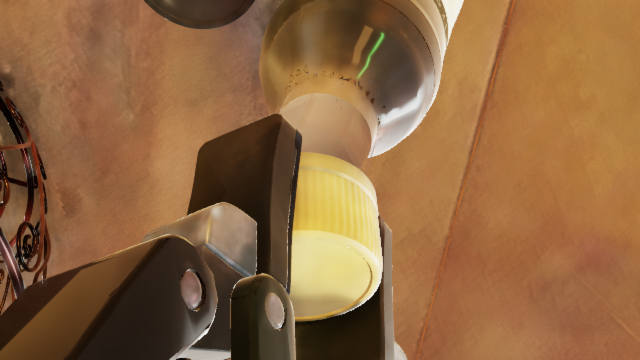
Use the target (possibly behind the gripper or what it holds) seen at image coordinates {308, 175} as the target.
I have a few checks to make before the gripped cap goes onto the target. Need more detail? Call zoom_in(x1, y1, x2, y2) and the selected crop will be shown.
zoom_in(120, 30, 440, 350)
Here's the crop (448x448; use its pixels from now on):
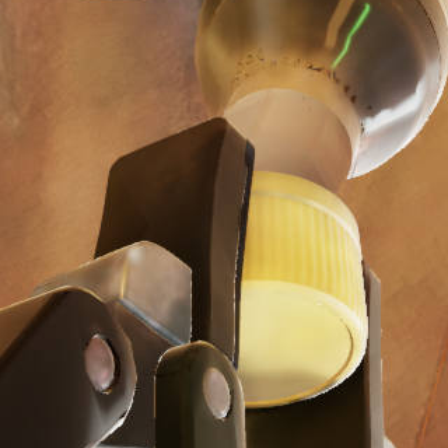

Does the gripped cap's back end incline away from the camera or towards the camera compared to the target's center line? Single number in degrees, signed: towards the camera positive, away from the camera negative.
-9

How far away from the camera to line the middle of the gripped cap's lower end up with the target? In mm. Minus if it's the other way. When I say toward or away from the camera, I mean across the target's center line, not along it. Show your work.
Leading end at (250, 245), target at (264, 204)
Gap along the axis ≈ 15.0 mm
Pushed straight on, it lands at (269, 193)
Its miss has a component of 12.1 px towards the camera
Scale that way ≈ 4.83 px/mm
Offset = 12.1 / 4.83 = 2.5 mm
Answer: +2.5
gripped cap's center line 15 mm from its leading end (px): (252, 324)
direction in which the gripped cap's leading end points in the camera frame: [-0.03, -0.73, 0.68]
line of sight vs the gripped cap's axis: 49°
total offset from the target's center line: 2.5 mm
